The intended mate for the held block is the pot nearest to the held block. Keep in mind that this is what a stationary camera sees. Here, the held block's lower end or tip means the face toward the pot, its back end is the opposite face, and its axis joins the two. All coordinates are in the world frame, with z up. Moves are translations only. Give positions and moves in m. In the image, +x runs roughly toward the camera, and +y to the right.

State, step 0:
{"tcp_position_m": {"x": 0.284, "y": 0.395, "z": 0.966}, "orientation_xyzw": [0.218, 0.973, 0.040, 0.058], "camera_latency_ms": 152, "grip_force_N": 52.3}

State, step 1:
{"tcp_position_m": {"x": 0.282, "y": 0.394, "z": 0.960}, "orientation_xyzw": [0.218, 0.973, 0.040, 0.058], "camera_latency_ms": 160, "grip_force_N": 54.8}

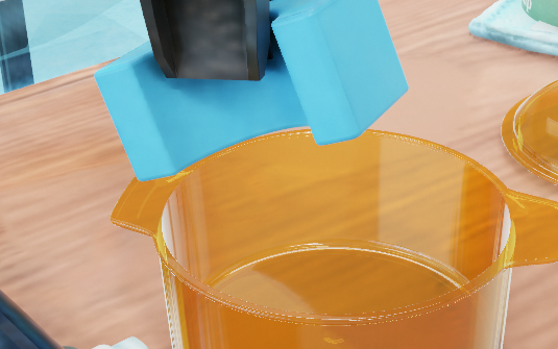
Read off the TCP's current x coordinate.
0.282 m
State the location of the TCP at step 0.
{"x": 0.284, "y": 0.395, "z": 0.966}
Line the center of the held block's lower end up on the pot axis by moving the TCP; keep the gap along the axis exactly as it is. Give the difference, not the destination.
{"x": 0.007, "y": 0.014, "z": 0.000}
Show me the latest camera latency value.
160 ms
